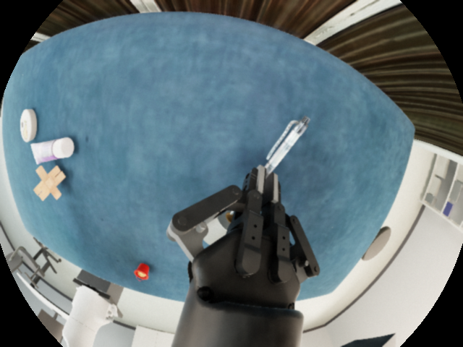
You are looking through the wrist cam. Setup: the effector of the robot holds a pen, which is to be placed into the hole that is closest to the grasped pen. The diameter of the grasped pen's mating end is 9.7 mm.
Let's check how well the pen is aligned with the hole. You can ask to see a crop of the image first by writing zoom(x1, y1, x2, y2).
zoom(180, 180, 280, 280)
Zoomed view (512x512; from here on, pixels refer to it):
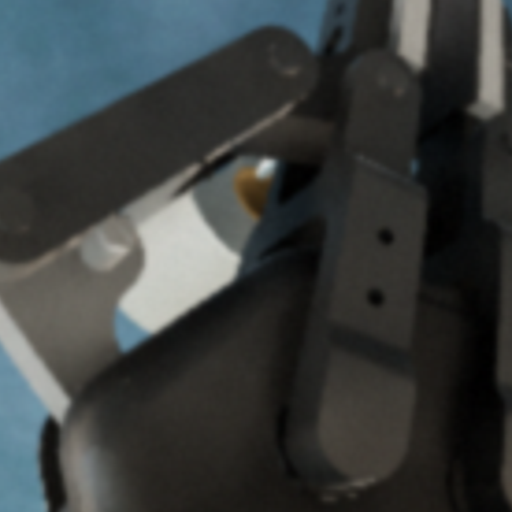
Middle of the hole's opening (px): (261, 195)
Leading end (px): (261, 174)
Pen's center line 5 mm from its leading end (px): (272, 162)
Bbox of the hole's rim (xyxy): [238, 171, 282, 219]
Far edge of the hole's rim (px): (274, 184)
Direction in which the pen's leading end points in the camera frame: [-0.49, 0.72, 0.49]
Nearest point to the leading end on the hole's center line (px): (279, 180)
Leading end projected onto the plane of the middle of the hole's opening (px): (243, 189)
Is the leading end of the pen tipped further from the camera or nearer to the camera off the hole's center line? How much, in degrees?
Can't tell exactly from this view: somewhere between 9 deg nearer and 21 deg further. I'd look again from closer, or from another side.
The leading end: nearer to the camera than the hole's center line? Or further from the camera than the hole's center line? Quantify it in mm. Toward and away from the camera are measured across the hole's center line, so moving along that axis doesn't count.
Nearer, 3.8 mm
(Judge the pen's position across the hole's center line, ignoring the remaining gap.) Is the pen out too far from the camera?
No
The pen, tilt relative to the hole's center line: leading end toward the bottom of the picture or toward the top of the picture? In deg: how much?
Unclear from this view: somewhere between 13 deg up and 17 deg down. A closer look or another angle would help.
